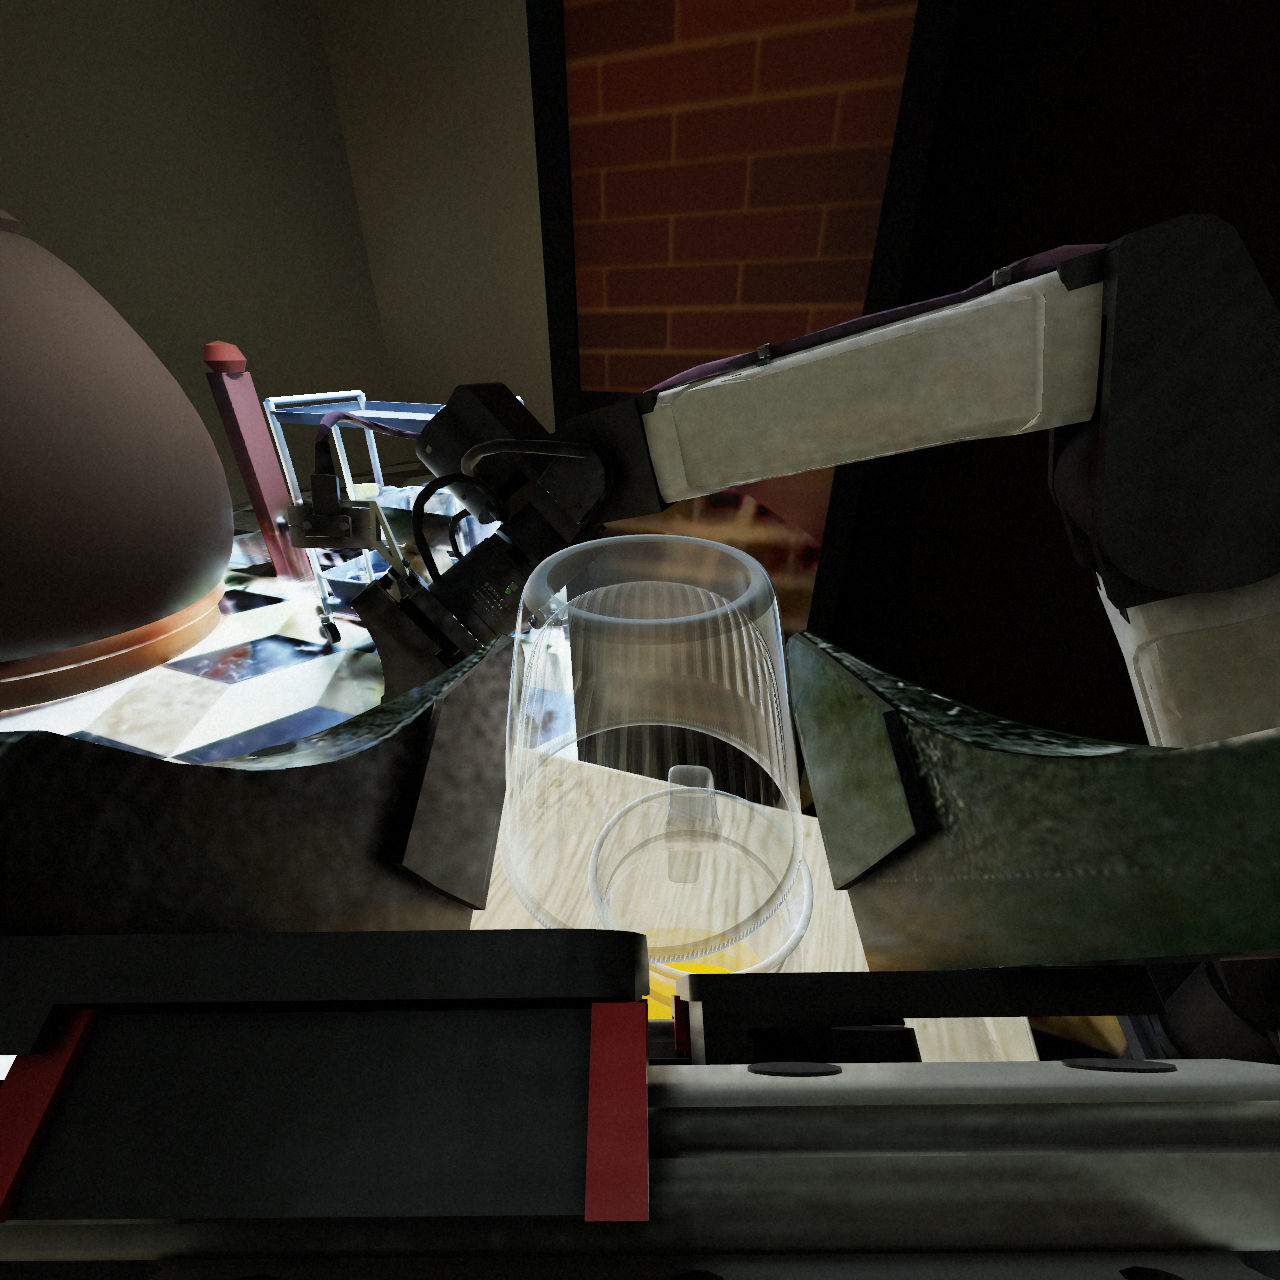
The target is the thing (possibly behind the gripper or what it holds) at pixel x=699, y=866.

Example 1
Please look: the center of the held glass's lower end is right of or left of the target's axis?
Left

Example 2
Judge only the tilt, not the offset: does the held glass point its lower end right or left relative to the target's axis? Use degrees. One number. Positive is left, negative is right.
-1

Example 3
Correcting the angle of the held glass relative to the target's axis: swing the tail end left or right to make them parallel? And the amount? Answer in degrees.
Right, 1°
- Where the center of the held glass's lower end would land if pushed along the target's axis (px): (649, 884)

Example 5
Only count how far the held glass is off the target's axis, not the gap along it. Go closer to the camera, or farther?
Farther.
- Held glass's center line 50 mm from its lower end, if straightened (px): (653, 674)
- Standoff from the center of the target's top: 32.4 mm
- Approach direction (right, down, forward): [0.00, 0.87, 0.48]
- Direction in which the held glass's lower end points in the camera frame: [0.02, 0.87, 0.50]

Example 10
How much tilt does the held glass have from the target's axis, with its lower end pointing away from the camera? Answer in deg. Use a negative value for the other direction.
1
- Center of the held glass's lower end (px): (650, 814)
